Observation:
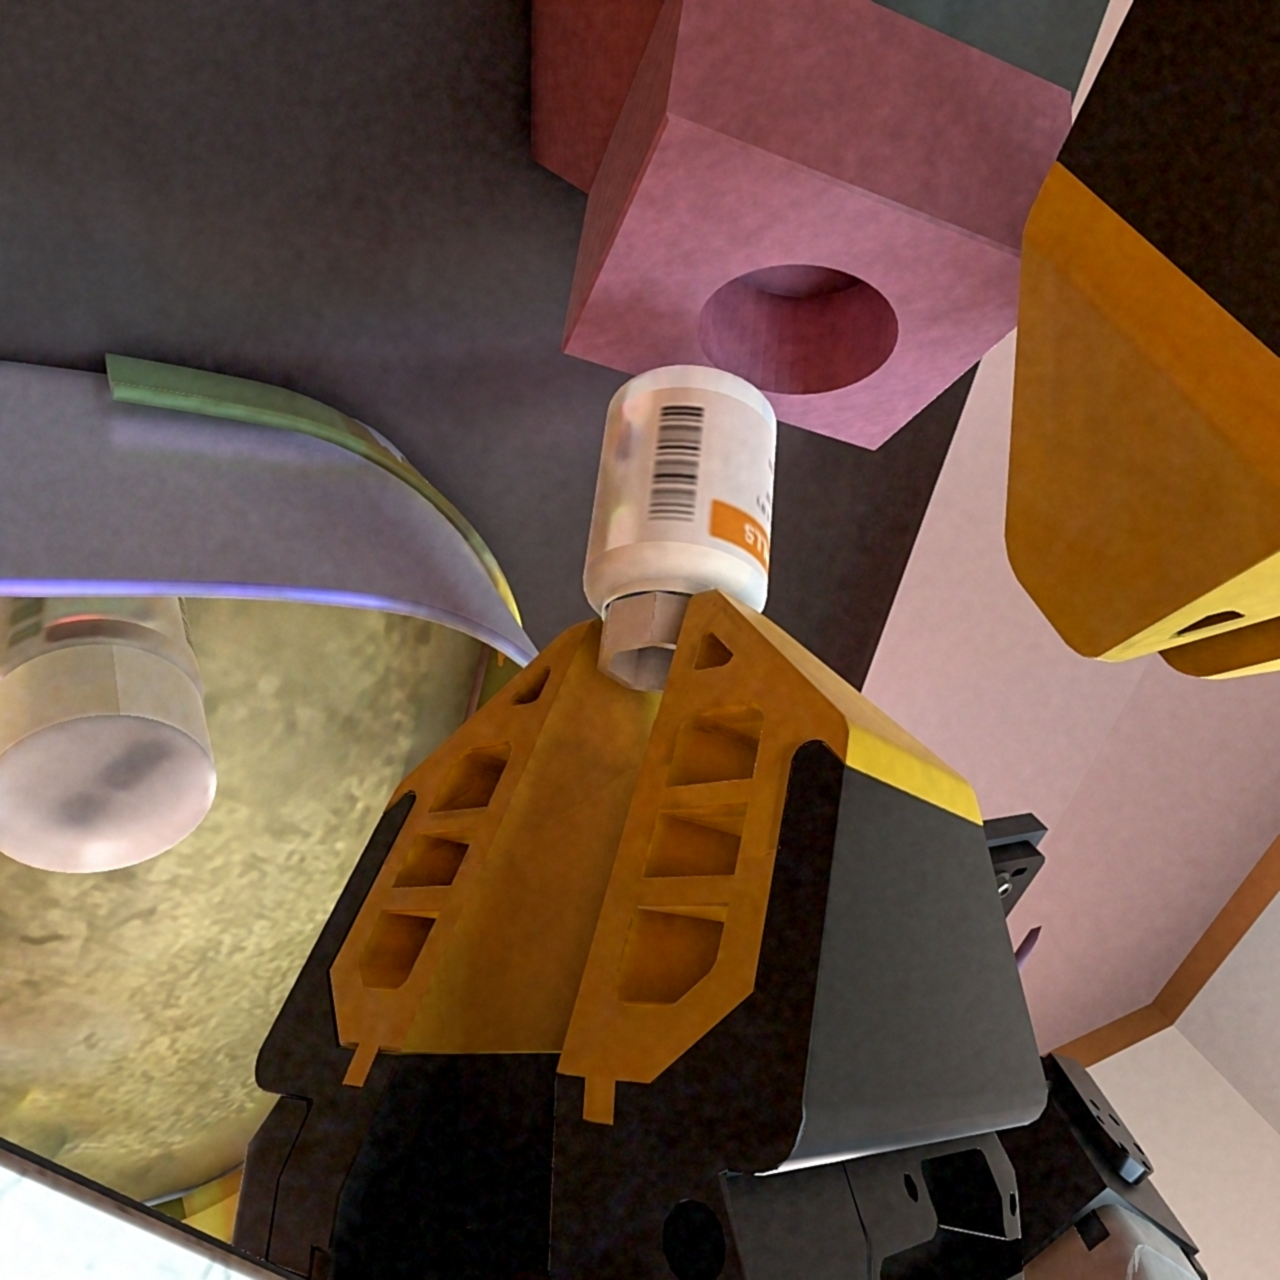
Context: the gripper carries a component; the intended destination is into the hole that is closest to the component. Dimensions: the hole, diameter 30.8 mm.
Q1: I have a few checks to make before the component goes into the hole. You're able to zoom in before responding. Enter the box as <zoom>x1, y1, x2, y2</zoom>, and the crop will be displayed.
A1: <zoom>420, 150, 1060, 790</zoom>
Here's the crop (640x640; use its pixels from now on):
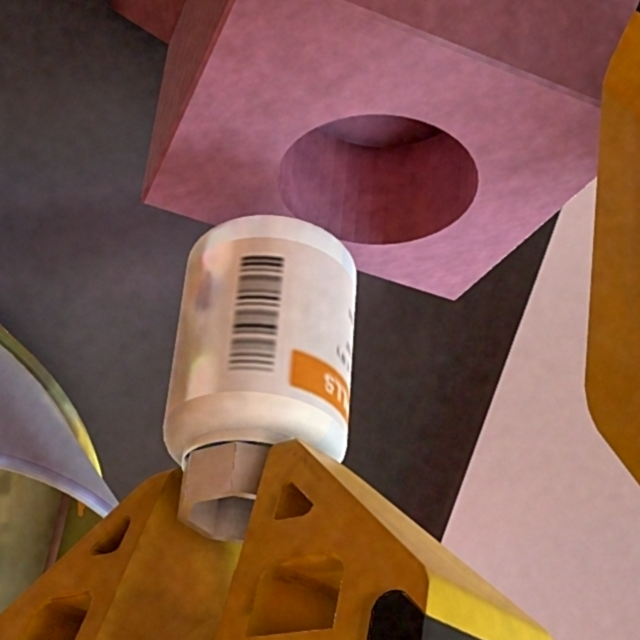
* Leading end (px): (272, 267)
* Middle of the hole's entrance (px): (375, 185)
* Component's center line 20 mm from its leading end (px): (260, 380)
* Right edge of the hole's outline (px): (476, 193)
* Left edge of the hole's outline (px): (276, 177)
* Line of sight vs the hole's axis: 52°
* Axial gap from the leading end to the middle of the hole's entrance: 0.0154 m
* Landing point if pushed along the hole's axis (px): (282, 184)
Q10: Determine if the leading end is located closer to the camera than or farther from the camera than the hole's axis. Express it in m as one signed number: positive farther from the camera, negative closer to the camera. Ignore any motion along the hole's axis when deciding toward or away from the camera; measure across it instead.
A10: 0.0015
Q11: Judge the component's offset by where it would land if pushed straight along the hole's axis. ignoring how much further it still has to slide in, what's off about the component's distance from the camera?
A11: it's too far
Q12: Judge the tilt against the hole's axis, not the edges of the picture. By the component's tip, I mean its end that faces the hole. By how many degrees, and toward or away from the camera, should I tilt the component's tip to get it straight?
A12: 4 degrees, toward the camera.
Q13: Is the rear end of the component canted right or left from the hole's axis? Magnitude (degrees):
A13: 1° right
